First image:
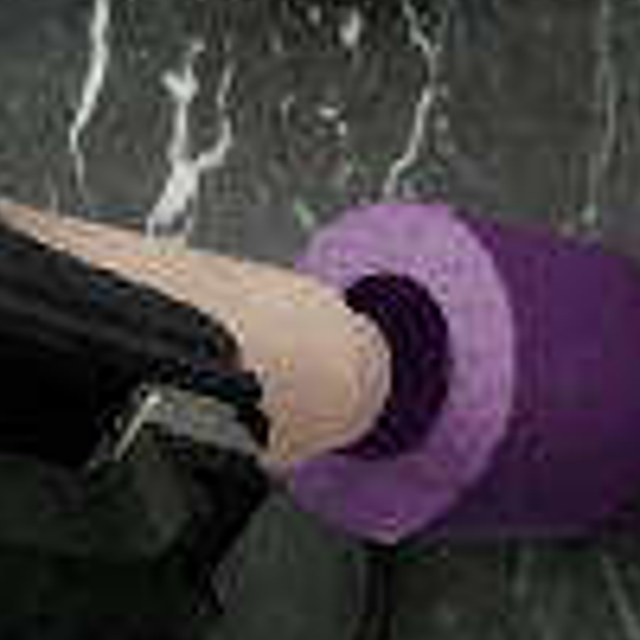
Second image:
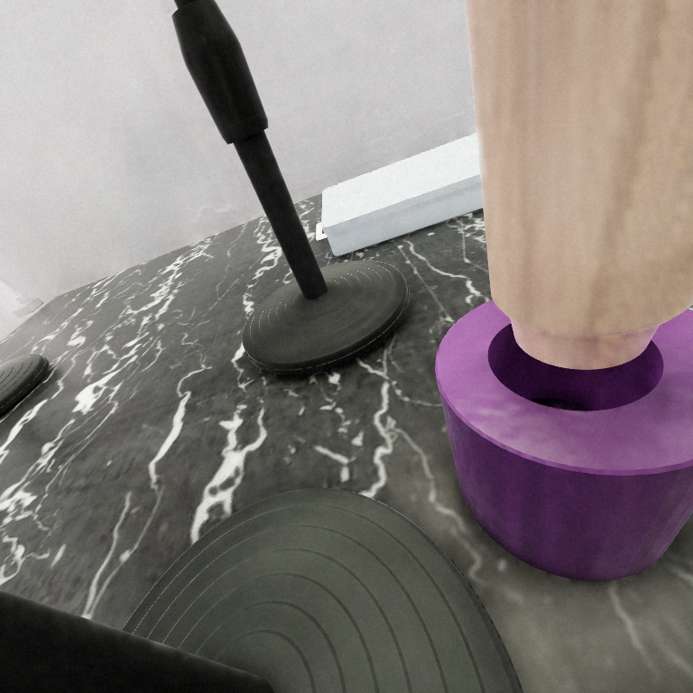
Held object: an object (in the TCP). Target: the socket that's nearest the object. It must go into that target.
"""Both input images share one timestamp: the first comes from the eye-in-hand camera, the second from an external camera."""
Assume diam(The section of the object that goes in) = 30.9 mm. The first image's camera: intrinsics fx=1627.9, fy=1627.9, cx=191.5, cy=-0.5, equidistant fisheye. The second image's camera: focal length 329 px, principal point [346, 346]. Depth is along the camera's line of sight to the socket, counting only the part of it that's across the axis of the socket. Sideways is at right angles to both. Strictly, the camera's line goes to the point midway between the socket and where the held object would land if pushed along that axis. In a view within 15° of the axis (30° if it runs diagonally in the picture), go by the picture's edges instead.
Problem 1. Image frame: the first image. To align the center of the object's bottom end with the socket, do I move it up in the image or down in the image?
Up

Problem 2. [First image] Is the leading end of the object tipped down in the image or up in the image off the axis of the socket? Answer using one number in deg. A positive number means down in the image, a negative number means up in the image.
1.1

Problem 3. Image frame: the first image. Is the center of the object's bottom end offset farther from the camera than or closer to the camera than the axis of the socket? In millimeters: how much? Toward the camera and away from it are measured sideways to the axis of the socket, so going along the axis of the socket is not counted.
0 mm

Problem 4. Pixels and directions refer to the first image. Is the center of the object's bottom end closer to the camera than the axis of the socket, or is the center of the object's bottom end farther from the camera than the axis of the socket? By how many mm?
0 mm

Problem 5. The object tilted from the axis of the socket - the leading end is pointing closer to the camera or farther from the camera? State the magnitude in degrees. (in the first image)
Farther, 0.1°
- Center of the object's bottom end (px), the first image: [343, 378]
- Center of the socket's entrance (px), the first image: [378, 367]
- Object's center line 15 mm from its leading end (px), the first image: [277, 368]
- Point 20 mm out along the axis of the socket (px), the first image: [291, 355]
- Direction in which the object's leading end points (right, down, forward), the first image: [0.74, 0.26, 0.61]
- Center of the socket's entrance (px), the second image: [565, 353]
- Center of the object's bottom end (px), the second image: [575, 334]
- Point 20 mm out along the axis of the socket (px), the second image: [574, 274]
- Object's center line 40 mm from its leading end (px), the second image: [603, 97]
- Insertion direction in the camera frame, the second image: [0.31, 0.75, 0.59]
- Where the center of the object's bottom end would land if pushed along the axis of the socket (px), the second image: [571, 361]
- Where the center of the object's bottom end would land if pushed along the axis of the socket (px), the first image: [374, 382]

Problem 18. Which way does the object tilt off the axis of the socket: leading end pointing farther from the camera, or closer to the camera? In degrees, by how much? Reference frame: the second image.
Closer, 0.9°
